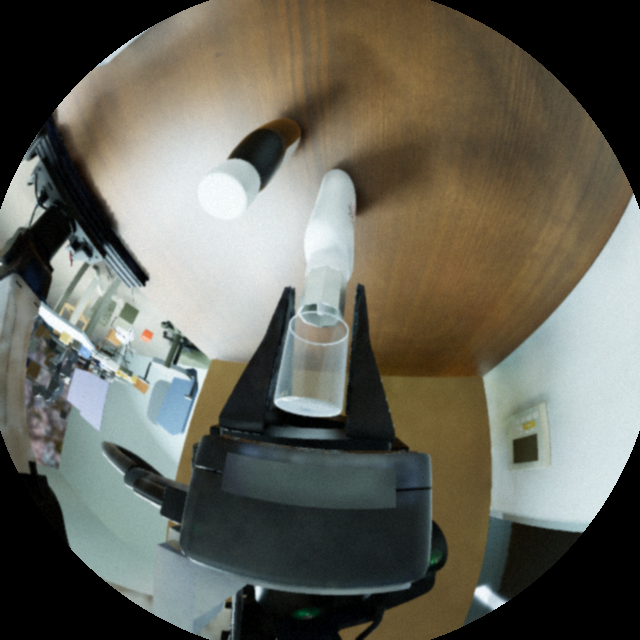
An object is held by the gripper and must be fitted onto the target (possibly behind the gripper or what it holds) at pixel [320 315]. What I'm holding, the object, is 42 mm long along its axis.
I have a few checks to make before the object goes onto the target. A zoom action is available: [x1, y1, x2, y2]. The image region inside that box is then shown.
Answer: [260, 300, 420, 460]
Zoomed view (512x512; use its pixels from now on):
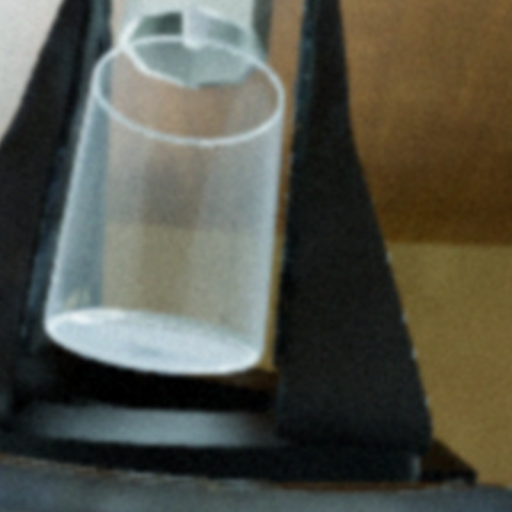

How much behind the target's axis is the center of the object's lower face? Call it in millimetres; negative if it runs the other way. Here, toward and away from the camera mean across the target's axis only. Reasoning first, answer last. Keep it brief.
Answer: Leading end at [188, 93], target at [192, 49]
Gap along the axis ≈ 10.0 mm
Pushed straight on, it lands at [196, 42]
Its miss has a component of 7.5 px toward the viewer
Scale that way ≈ 3.3 px/mm
Offset = 7.5 / 3.3 = 2.3 mm
Final answer: -2.3

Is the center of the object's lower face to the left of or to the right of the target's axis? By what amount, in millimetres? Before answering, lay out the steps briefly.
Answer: Leading end at [188, 93], target at [192, 49]
Gap along the axis ≈ 10.0 mm
Pushed straight on, it lands at [196, 42]
Its miss has a component of 2.7 px to the right
Scale that way ≈ 5.93 px/mm
Offset = 2.7 / 5.93 = 0.5 mm
Final answer: Right, 0.5 mm

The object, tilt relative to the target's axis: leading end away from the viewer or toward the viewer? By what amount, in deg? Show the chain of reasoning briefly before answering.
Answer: If it were straight, the object would be seen about 60° from end-on
It's seen about 57° from end-on
Its rear end leans 60 - 57 = 3° toward the viewer, so its leading end points away from the viewer
Final answer: Away, 3 degrees

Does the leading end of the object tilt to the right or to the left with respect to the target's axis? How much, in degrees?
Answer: Left, 1 degree

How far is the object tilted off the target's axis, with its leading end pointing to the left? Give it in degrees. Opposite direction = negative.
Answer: 1
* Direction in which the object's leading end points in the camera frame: [0.12, -0.81, 0.57]
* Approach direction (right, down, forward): [0.13, -0.83, 0.54]
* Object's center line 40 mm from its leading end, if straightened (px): [149, 340]
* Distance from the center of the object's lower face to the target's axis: 2.3 mm
